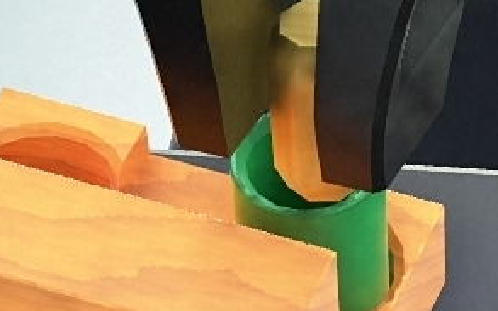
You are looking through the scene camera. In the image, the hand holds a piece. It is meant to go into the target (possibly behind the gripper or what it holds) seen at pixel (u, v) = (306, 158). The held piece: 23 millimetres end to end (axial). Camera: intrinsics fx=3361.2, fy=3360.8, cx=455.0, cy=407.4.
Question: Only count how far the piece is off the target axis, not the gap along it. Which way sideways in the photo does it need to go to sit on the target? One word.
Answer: left
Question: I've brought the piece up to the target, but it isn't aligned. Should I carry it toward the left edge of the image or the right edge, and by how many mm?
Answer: The left edge, 2.0 mm
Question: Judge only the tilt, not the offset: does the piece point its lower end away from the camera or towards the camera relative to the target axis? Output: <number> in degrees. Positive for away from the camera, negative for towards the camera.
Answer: -4
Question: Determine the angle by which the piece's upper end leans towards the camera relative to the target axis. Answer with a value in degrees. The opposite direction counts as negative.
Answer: -4
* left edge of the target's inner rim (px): x=239, y=161
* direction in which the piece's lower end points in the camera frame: [0.02, 0.69, 0.72]
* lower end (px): x=325, y=178
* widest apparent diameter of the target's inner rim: 133 px
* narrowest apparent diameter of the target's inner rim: 95 px
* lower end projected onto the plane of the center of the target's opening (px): x=326, y=193
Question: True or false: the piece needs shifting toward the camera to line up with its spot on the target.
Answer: False
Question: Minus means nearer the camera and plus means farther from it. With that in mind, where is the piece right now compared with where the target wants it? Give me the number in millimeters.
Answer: -5.7 mm
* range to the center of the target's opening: 39.0 cm
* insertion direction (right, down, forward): [0.01, 0.63, 0.77]
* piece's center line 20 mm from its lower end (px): x=316, y=43
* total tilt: 4°
